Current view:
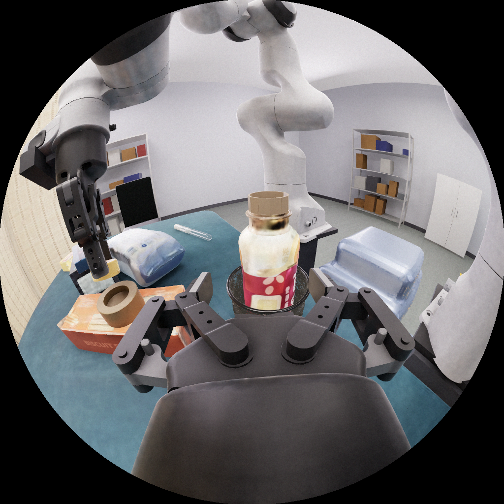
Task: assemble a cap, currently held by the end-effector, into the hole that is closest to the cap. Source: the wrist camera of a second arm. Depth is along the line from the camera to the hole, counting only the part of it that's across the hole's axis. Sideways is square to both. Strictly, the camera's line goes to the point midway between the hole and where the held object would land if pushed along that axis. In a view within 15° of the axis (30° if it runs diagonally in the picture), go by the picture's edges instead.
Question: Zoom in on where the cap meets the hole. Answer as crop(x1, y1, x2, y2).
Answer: crop(60, 220, 160, 320)
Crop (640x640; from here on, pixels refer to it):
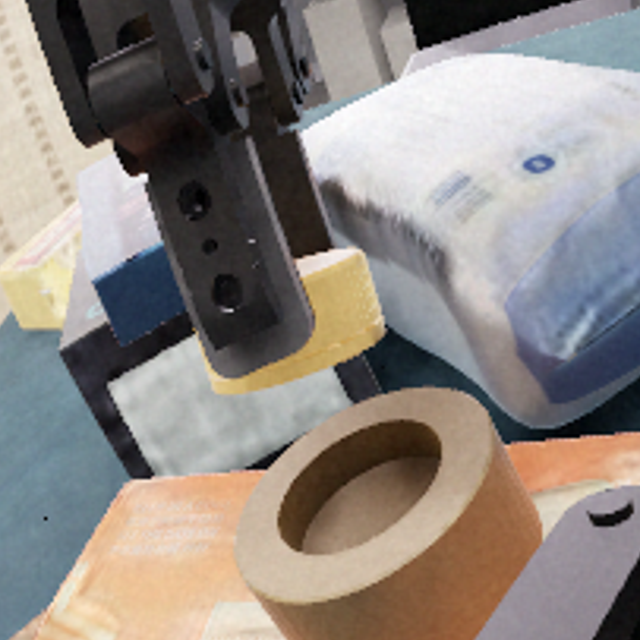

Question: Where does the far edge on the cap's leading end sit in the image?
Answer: [288, 346]

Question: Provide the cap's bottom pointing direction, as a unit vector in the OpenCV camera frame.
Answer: [0.14, 0.96, 0.22]

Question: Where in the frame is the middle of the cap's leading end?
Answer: [299, 359]

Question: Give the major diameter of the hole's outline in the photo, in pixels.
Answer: 187 px

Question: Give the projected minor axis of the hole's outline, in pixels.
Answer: 101 px

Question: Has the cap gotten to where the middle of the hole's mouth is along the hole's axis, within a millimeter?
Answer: No

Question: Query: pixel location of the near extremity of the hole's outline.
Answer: [385, 531]

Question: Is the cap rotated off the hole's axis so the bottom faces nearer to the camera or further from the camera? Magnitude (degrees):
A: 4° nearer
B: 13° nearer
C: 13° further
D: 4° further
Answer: B

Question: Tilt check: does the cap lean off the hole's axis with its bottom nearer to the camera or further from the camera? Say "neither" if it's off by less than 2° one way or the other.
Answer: Nearer

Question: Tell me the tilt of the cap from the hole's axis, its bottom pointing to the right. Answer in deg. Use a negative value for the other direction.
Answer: -10

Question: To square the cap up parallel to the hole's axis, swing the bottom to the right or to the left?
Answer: Right

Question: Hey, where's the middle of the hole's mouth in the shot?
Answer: [357, 483]

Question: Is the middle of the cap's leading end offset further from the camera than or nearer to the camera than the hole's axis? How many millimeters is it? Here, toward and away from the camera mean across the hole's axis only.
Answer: Further, 5 mm

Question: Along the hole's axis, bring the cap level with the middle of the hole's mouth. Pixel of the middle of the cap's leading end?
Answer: [358, 469]

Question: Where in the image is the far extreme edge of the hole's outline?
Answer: [334, 442]

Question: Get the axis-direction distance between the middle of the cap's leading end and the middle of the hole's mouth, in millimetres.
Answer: 28 mm
